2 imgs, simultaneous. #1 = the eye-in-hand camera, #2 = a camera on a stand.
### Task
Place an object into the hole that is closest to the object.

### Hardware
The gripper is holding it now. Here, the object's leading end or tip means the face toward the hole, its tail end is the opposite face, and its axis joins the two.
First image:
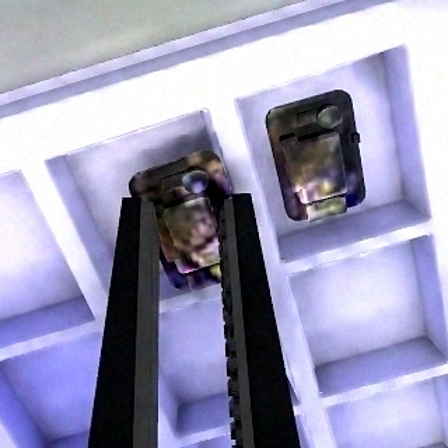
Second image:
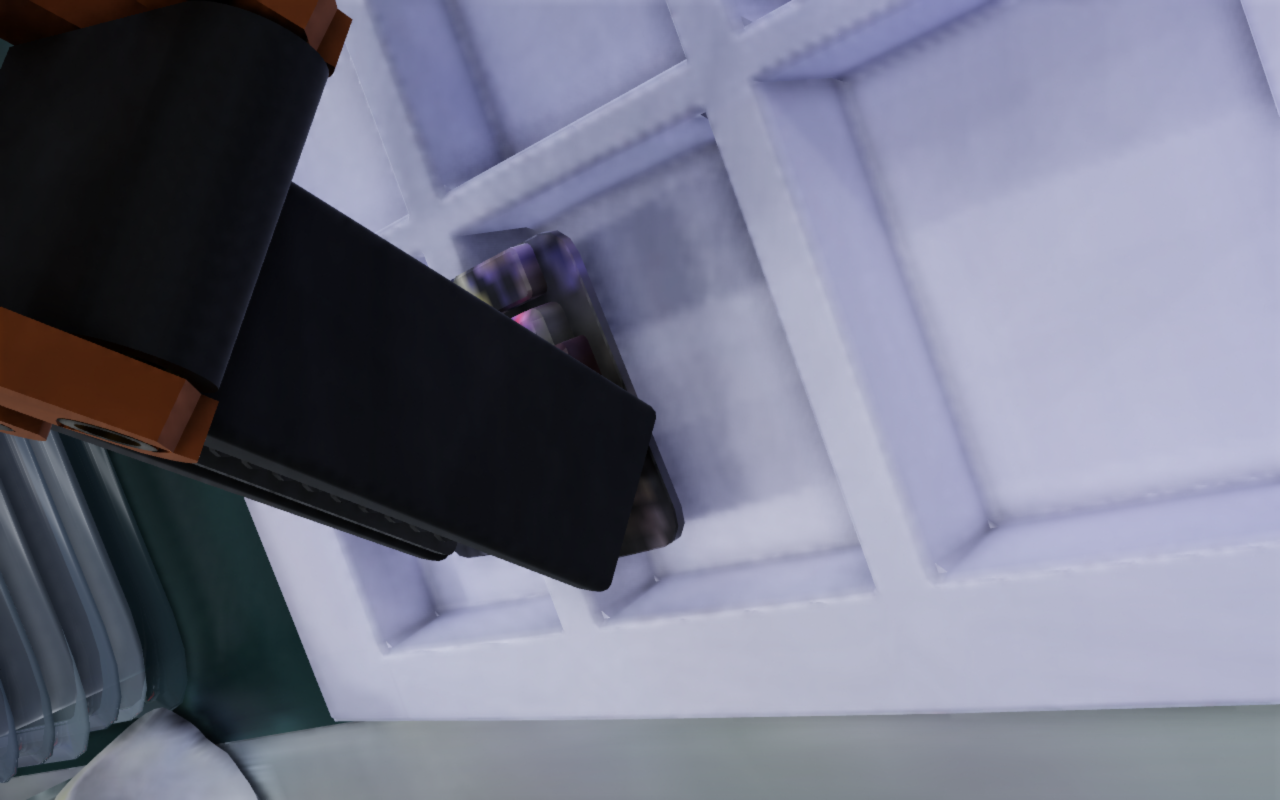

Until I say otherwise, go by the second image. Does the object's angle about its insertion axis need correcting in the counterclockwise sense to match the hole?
No.
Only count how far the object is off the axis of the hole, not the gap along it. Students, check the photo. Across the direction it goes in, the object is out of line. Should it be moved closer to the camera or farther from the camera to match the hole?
Closer
